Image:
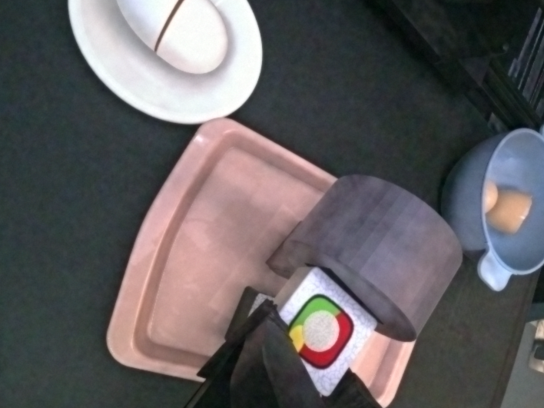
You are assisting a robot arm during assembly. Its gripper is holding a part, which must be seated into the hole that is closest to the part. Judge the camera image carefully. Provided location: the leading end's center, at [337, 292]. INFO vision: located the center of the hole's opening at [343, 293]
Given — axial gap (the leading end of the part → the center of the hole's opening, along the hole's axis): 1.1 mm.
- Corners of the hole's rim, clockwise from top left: [303, 262], [330, 268], [384, 325], [353, 312]
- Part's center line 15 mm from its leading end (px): [317, 319]
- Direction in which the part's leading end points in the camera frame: [0.61, -0.74, 0.29]
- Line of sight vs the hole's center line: 76 degrees
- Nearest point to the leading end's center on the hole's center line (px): [342, 295]
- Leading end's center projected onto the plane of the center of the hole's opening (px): [339, 290]

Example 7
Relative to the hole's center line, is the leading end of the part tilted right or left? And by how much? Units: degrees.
0 degrees

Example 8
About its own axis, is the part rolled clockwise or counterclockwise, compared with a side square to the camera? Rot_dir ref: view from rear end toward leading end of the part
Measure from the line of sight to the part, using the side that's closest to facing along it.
Clockwise

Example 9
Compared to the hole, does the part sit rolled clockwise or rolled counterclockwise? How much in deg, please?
12 degrees counterclockwise
